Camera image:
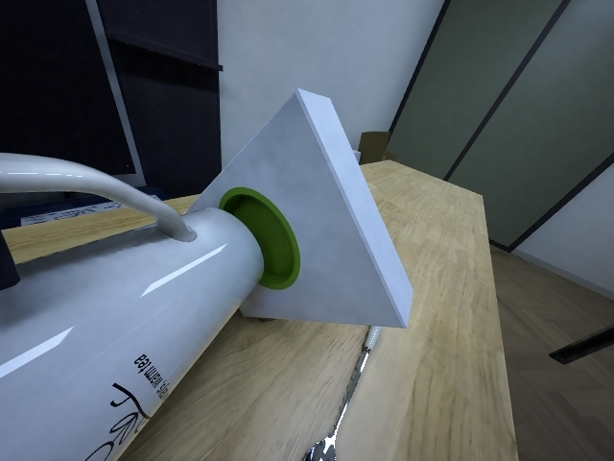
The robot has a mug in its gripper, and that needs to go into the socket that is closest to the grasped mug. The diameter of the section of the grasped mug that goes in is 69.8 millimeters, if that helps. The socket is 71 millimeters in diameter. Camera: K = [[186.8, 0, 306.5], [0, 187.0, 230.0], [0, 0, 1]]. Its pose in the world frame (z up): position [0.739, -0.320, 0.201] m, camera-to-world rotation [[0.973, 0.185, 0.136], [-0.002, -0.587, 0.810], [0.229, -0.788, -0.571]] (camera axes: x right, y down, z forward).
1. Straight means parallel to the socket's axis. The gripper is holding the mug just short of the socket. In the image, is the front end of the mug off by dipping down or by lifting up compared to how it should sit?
up
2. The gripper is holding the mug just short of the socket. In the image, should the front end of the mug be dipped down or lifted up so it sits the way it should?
down
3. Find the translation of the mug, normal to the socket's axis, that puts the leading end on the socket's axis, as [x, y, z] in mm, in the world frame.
[15.5, -10.3, 14.3]
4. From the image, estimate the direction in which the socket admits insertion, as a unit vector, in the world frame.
[0.55, 0.83, 0.00]
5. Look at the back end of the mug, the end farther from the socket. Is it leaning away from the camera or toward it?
Toward it
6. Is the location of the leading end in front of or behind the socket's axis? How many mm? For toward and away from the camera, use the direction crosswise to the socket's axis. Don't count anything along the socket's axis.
behind, 23 mm
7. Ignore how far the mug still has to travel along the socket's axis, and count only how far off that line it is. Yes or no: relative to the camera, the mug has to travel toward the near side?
Yes
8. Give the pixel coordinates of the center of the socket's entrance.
(254, 242)
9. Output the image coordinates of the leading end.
(227, 249)
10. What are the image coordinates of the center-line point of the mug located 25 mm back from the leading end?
(199, 268)
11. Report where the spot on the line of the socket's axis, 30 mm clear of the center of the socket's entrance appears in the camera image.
(216, 264)
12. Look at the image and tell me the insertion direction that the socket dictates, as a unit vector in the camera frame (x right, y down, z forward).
[0.54, -0.39, 0.75]
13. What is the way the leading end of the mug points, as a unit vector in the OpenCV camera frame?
[0.38, -0.42, 0.82]
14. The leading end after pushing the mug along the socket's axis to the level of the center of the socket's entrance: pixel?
(236, 244)
